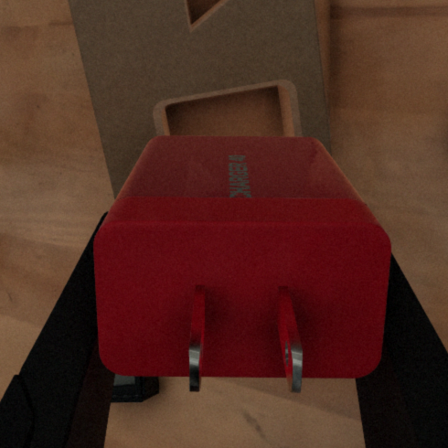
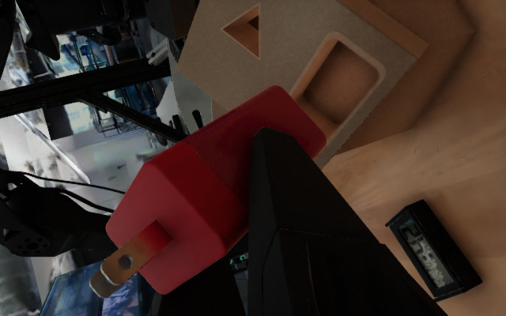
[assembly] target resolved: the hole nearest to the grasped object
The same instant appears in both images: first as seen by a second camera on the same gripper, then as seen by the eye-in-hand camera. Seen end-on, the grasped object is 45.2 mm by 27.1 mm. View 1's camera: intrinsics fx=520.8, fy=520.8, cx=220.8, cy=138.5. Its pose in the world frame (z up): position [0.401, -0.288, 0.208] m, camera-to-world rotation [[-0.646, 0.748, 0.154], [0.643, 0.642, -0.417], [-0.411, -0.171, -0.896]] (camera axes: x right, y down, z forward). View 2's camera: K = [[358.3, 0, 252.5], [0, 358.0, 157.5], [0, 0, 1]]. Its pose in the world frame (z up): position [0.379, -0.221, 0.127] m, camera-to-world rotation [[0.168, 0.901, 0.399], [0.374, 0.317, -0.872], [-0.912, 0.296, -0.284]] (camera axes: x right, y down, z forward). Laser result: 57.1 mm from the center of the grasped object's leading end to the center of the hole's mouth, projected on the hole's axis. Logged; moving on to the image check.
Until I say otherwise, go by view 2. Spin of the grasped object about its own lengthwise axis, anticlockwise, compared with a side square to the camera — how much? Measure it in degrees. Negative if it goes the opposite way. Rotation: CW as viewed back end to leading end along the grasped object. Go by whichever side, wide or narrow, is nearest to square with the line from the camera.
3
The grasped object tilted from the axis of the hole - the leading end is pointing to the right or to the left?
Right
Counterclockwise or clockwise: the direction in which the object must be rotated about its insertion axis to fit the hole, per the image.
counterclockwise
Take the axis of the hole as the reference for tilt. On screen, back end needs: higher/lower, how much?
Higher, 3°
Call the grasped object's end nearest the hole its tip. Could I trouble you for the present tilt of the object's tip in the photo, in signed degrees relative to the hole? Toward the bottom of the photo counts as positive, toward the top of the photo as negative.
-3°
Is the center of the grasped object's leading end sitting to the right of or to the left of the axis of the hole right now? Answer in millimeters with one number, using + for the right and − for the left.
-2.4
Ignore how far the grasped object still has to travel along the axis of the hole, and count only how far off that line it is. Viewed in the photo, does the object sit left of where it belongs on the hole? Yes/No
Yes
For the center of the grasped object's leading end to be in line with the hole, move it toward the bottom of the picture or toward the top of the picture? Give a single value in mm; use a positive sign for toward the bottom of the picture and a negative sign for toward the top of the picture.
-2.7
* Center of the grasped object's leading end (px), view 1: (234, 186)
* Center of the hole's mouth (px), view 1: (229, 132)
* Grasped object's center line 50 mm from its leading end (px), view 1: (240, 286)
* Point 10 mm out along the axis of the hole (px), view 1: (232, 139)
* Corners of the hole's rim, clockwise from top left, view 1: (158, 105), (287, 83), (297, 158), (173, 180)
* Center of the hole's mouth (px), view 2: (327, 94)
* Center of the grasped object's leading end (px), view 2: (266, 145)
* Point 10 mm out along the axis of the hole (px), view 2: (319, 100)
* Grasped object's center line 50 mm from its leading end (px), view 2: (169, 226)
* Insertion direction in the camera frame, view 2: [0.50, -0.43, 0.76]
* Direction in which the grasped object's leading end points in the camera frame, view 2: [0.54, -0.45, 0.71]
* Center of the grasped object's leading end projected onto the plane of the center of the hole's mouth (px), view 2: (321, 98)
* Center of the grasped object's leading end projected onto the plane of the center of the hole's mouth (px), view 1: (220, 132)
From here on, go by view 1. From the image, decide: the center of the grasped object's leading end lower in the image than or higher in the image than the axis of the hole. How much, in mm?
Higher, 0.2 mm
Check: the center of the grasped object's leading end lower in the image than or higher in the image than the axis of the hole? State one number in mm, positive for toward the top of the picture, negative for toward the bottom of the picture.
0.2
